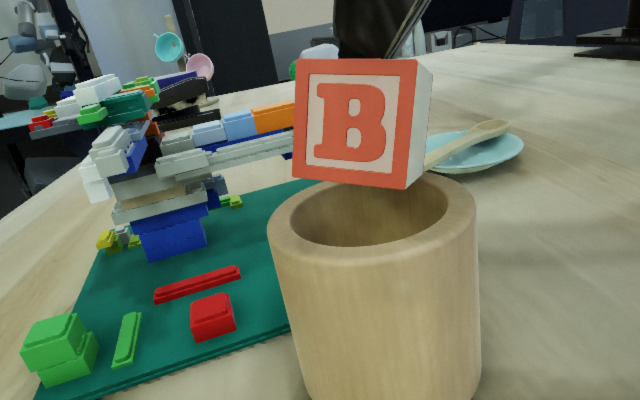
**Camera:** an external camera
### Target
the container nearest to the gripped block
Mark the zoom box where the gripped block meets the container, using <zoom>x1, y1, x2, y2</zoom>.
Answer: <zoom>220, 20, 480, 280</zoom>
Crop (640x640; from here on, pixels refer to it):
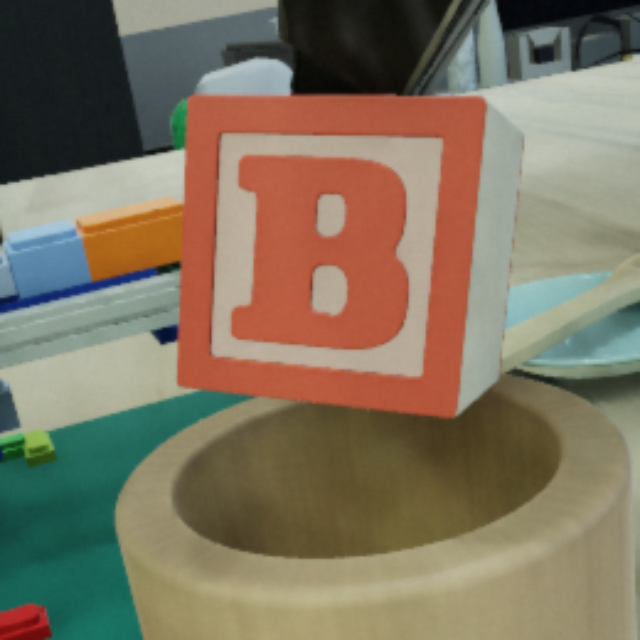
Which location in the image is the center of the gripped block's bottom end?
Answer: (349, 383)
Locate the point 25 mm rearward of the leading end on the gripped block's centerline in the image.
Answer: (367, 152)
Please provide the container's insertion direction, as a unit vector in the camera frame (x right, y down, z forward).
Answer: [0.17, 0.91, 0.39]
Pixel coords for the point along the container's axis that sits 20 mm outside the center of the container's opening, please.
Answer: (336, 289)
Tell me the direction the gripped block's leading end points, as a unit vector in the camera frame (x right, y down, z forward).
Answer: [-0.05, 0.98, 0.21]
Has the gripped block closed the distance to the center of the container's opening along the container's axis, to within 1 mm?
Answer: no
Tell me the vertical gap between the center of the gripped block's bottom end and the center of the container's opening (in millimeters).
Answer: 9.1 mm
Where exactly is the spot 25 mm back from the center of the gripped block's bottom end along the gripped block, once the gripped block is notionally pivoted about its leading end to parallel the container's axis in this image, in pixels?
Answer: (317, 157)
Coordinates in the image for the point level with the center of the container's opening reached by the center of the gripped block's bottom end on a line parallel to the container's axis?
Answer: (360, 457)
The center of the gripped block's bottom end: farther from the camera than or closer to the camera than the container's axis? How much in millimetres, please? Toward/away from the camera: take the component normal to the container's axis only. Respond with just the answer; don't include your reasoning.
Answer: closer, 0.1 mm
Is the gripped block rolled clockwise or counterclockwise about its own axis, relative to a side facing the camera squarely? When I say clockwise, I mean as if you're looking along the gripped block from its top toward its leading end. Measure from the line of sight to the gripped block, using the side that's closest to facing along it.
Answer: clockwise
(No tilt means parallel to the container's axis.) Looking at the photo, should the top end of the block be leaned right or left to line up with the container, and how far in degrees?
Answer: Left, 12°
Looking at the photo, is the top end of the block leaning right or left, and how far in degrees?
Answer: Right, 12°
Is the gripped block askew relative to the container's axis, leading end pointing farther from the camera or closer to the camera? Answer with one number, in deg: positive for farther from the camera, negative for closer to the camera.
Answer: -12
